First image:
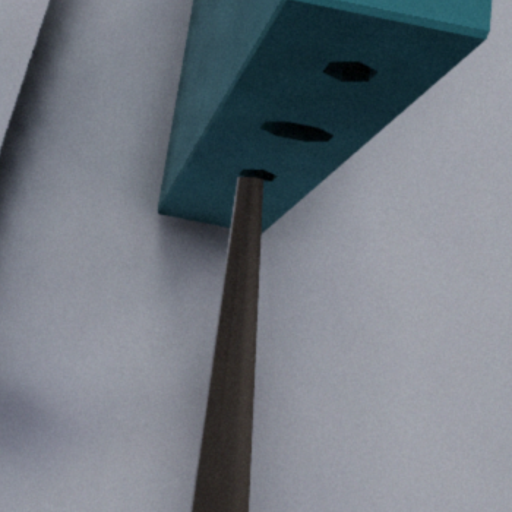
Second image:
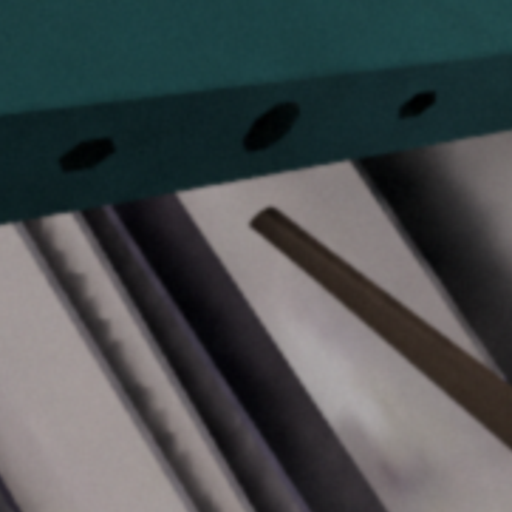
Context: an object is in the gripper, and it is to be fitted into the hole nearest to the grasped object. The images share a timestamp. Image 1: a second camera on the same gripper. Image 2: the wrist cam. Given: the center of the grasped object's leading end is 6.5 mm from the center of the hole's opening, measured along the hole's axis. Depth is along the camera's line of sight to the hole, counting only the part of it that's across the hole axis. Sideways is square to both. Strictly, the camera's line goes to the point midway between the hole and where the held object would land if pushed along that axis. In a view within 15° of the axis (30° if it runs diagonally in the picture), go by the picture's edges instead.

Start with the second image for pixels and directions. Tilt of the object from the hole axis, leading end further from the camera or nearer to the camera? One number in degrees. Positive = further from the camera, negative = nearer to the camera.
-4
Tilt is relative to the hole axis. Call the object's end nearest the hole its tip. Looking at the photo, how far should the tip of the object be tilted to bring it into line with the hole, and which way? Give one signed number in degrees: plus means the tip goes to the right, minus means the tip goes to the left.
12°
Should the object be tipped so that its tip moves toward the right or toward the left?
Its tip should move toward the right.
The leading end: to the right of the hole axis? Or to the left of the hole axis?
Left
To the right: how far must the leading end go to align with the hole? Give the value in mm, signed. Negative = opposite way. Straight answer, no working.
+5.2
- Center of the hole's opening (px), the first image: [296, 131]
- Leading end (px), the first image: [250, 178]
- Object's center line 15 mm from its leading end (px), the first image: [235, 341]
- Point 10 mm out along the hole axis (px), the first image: [283, 230]
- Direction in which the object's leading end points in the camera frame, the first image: [0.10, -0.99, 0.08]
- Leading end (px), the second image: [262, 216]
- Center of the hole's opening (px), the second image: [271, 127]
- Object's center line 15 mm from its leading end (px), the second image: [393, 322]
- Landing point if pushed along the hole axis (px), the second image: [220, 162]
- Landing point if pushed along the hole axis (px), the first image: [260, 113]
